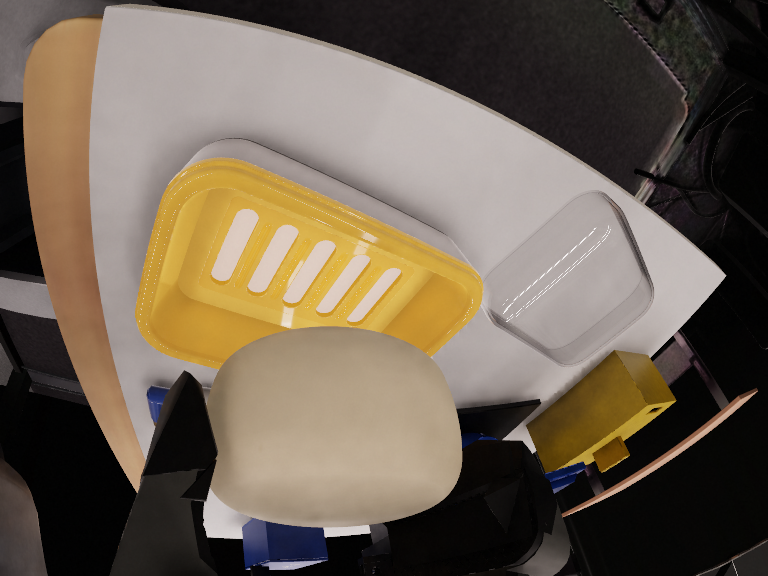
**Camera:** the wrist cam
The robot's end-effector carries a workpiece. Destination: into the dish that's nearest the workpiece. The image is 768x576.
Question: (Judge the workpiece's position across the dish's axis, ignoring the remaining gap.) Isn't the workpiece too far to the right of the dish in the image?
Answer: Yes

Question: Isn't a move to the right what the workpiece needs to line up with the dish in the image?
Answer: No

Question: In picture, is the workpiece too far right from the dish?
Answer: Yes

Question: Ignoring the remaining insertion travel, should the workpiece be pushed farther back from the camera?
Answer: Yes.

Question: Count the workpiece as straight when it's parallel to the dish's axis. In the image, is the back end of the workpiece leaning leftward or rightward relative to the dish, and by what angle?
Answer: Leftward, 6°

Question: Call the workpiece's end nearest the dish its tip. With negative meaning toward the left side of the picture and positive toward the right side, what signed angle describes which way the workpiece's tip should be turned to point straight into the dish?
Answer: -6°
